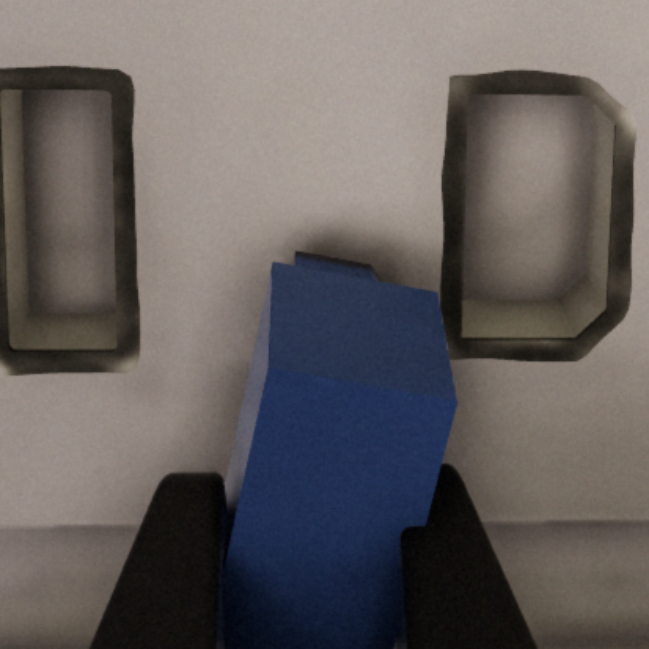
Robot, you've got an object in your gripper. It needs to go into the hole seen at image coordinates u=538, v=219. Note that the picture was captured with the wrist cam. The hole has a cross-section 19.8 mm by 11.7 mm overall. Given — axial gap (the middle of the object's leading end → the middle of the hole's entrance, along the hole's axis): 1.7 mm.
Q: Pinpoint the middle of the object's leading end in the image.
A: (324, 357)

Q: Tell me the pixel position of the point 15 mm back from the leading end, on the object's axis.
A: (326, 448)

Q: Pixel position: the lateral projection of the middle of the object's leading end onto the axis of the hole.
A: (541, 225)

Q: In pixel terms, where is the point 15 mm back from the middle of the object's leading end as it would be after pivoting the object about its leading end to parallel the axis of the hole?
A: (325, 424)

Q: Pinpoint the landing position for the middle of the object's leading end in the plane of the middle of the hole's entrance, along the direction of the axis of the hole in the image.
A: (324, 350)

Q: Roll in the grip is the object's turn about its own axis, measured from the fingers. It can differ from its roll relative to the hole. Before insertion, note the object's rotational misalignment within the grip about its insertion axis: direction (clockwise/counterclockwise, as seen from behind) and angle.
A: Clockwise, 12°

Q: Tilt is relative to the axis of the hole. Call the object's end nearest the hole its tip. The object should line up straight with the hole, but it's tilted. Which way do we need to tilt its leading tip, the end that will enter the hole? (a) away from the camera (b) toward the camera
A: a

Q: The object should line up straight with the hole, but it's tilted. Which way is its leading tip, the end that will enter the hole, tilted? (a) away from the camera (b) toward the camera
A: b

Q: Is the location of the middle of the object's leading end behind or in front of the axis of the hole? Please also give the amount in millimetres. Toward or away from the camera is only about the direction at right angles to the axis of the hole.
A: Behind, 6.3 mm

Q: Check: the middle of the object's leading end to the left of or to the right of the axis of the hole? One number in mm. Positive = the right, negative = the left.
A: -18.6

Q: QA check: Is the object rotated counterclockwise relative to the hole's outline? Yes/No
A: No

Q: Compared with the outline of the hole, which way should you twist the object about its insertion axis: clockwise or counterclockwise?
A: Twist it counterclockwise.
